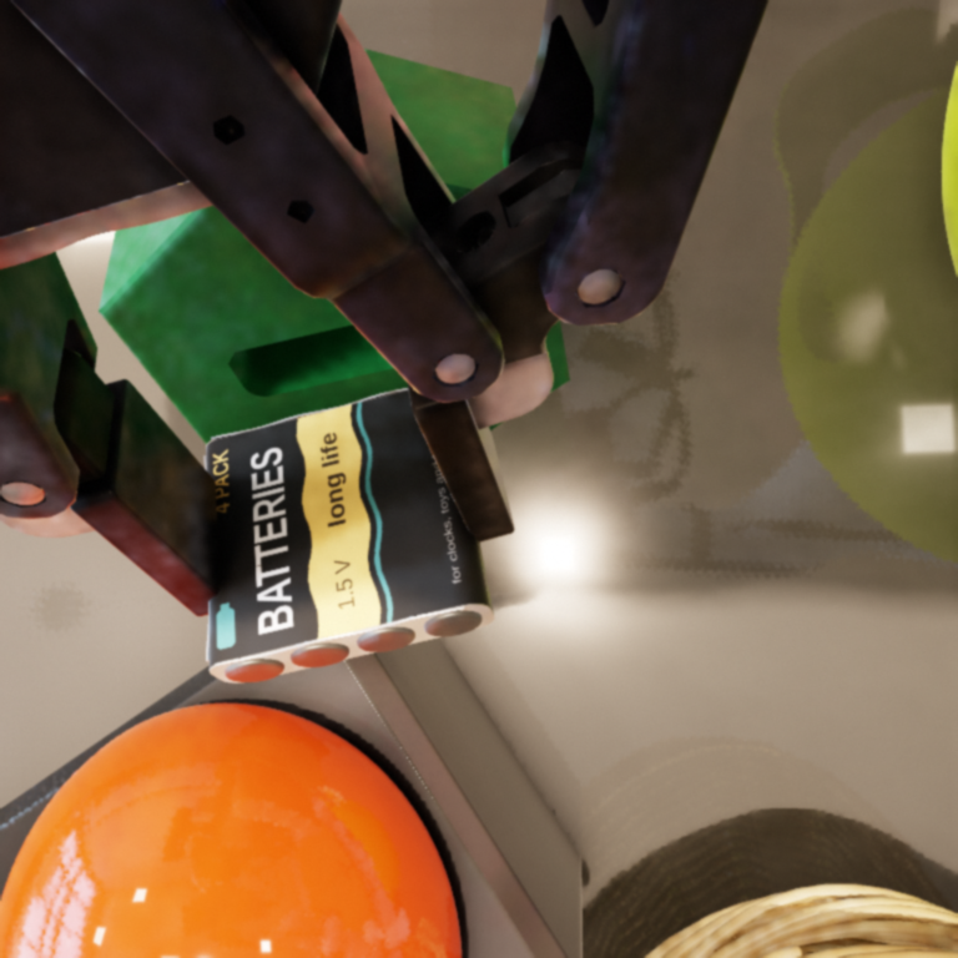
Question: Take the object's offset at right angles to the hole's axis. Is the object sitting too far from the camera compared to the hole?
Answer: Yes
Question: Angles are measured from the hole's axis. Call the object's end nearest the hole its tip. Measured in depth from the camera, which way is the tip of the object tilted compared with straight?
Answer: Toward the camera
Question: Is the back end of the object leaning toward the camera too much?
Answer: No
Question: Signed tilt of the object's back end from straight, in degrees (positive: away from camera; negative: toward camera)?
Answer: +5°
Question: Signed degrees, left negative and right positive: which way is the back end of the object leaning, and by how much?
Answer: +4°
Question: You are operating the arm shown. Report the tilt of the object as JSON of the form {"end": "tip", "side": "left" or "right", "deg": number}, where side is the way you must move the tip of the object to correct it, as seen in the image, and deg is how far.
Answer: {"end": "tip", "side": "right", "deg": 4}
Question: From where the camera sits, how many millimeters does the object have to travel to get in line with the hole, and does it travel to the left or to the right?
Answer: 5.2 mm, to the right
